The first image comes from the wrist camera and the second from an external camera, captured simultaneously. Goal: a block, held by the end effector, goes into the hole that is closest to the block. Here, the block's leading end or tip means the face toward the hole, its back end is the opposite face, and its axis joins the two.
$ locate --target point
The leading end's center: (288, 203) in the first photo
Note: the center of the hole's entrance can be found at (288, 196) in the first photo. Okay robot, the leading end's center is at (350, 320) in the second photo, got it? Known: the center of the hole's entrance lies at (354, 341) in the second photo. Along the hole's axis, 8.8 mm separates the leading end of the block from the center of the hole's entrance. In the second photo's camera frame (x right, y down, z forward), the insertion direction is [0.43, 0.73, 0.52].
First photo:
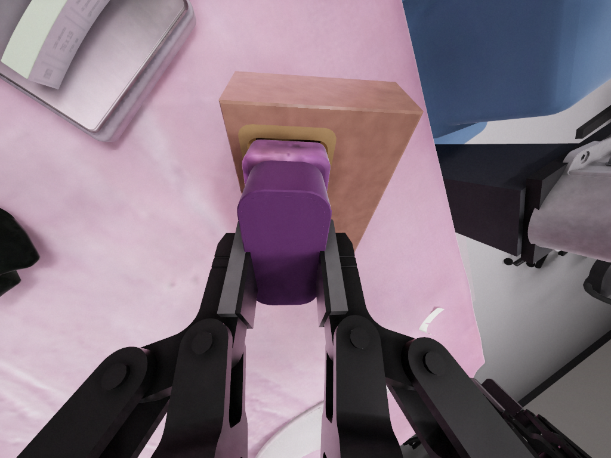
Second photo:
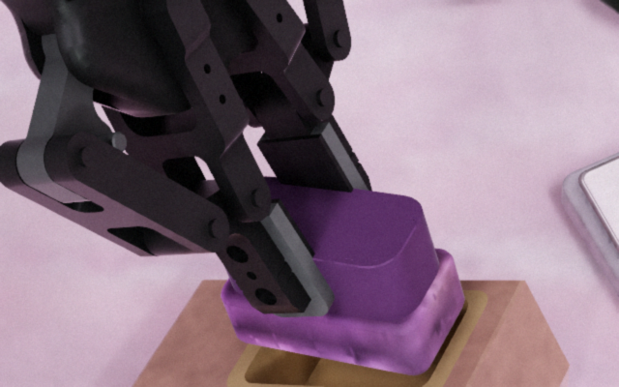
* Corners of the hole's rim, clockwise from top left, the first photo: (245, 137), (329, 140), (314, 232), (261, 232)
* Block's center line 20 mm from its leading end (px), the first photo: (287, 228)
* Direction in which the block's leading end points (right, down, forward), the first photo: [-0.05, -0.64, 0.76]
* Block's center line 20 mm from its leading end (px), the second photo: (332, 271)
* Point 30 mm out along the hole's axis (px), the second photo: (309, 267)
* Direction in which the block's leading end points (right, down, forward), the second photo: [0.26, 0.73, 0.64]
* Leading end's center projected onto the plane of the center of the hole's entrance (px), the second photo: (363, 341)
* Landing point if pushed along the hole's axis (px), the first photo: (288, 192)
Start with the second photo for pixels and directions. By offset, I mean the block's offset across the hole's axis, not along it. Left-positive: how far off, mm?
-2 mm
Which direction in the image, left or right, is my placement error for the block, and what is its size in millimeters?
Right, 2 mm
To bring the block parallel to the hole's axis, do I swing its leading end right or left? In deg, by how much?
8.1 degrees right
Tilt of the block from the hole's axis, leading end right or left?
Left
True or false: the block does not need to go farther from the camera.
False
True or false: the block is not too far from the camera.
True
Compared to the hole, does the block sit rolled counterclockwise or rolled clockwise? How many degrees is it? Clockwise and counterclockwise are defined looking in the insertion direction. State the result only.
0.3 degrees clockwise
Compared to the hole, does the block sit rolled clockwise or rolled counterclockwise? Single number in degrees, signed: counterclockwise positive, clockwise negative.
-0.3
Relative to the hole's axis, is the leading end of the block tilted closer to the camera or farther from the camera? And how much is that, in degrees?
8.6 degrees farther
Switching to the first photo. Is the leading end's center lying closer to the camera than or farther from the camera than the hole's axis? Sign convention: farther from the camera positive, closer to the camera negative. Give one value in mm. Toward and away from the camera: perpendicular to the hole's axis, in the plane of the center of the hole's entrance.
-3
